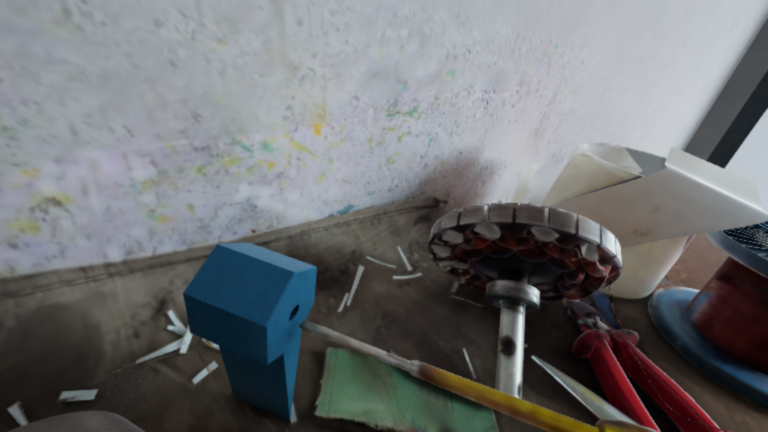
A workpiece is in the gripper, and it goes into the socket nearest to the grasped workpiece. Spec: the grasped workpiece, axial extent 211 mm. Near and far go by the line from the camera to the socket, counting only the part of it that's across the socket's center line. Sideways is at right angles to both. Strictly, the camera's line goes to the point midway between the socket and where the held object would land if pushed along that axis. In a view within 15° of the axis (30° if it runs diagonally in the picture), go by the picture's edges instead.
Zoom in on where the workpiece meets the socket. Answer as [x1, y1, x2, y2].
[260, 270, 360, 370]
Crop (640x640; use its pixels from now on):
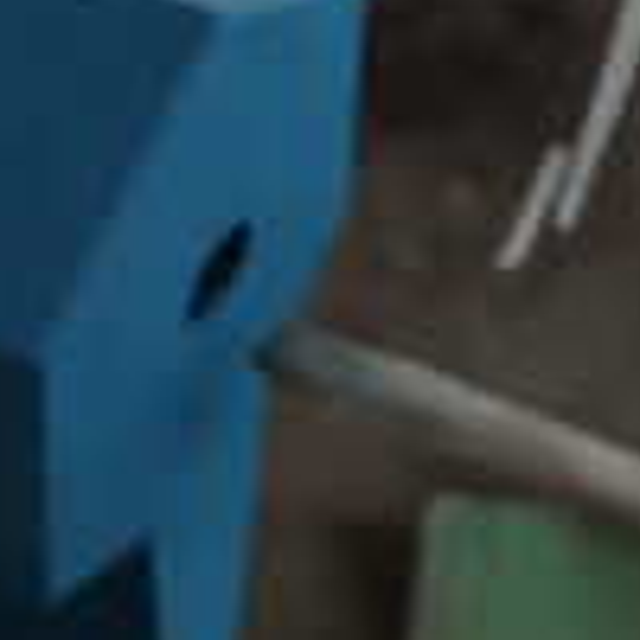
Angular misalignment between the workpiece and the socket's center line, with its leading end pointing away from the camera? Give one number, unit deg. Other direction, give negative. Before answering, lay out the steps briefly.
Leading end at (263, 342)
20 mm back along its center line: (541, 451)
If it were straight, that would be at (547, 455)
The difference has a component of 5.7 px closer to the camera
At about 2.95 px/mm, that's 5.7 / 2.95 = 1.9 mm
Its rear end leans asin(1.9 / 20) = 5° that way, so its leading end points farther from the camera
Answer: +5
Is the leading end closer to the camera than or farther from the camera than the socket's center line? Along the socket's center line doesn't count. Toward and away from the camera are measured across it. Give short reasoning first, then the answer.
Leading end at (263, 342), socket at (218, 273)
Gap along the axis ≈ 2.8 mm
Pushed straight in, it lands at (225, 327)
Its miss has a component of 28.3 px farther from the camera
Scale that way ≈ 5.24 px/mm
Offset = 28.3 / 5.24 = 5.4 mm
Answer: Farther
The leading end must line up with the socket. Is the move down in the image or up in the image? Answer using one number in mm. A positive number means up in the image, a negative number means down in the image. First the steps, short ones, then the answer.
Leading end at (263, 342), socket at (218, 273)
Gap along the axis ≈ 2.8 mm
Pushed straight in, it lands at (225, 327)
Its miss has a component of 47.8 px down in the image
Scale that way ≈ 16.78 px/mm
Offset = 47.8 / 16.78 = 2.8 mm
Answer: +2.8
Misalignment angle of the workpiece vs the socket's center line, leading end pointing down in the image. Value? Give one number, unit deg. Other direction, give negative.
0
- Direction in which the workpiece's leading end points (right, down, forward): [-0.93, -0.25, 0.28]
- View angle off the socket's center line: 70°
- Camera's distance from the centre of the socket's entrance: 14.6 cm
